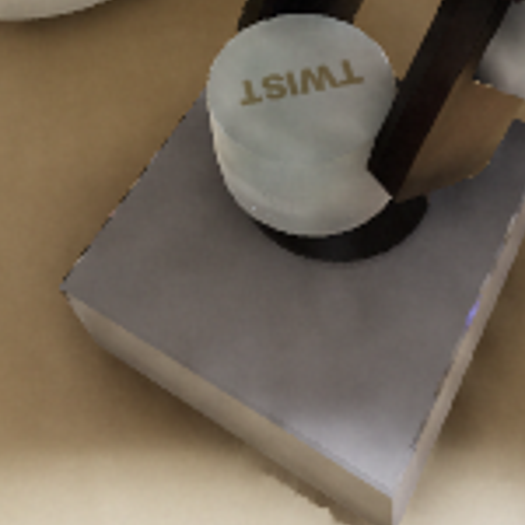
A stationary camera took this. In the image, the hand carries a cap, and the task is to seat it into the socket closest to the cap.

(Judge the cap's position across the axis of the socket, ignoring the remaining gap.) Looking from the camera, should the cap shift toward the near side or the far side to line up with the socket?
Near side

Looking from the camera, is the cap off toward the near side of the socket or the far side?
Far side

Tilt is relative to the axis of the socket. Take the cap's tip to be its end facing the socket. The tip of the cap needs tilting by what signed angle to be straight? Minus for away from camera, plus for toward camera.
+4°

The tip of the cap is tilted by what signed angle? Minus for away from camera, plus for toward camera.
-4°

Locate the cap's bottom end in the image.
(309, 151)

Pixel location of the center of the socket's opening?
(332, 174)

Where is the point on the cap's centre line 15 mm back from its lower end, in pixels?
(303, 105)

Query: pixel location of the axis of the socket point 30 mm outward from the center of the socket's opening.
(321, 66)

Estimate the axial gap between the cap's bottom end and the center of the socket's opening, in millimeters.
2.1

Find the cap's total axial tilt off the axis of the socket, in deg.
4
